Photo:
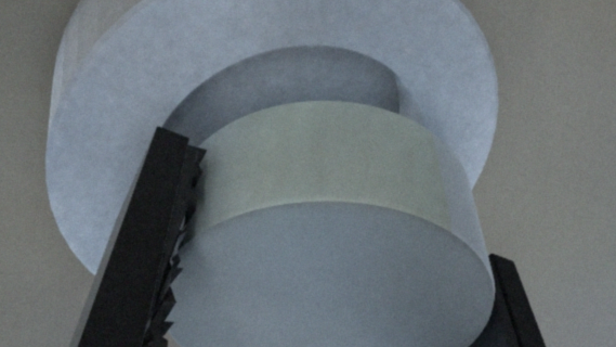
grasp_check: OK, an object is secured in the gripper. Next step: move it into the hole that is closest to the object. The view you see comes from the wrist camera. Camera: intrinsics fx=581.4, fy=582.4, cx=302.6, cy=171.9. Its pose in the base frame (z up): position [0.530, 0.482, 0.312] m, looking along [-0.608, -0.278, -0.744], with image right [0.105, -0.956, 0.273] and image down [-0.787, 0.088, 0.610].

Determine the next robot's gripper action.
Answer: Tilt the object's back end 17.0° right, pivoting on its leading end. Move the object 2.6 mm left and 4.1 mm toward the camera. Then slide it straight in.
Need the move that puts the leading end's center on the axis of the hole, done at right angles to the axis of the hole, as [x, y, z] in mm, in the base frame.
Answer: [2.7, 4.0, 0.0]
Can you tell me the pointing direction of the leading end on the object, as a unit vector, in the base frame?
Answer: [0.10, -0.28, -0.96]
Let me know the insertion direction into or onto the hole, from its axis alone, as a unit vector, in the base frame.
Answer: [0.00, 0.00, -1.00]
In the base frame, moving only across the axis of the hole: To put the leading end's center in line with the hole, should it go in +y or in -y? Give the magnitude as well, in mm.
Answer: +y, 4.0 mm
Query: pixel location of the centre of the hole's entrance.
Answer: [292, 176]
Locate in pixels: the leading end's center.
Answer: [321, 217]
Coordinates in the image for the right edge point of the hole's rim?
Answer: [423, 120]
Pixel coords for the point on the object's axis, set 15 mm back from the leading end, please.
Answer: [322, 269]
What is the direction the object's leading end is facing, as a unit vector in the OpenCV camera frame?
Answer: [0.01, -0.69, 0.73]
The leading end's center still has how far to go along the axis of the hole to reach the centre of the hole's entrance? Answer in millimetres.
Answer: 13.0 mm
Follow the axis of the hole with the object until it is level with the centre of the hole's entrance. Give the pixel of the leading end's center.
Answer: [306, 183]
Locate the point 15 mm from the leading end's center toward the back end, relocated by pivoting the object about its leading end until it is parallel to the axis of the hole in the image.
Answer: [342, 263]
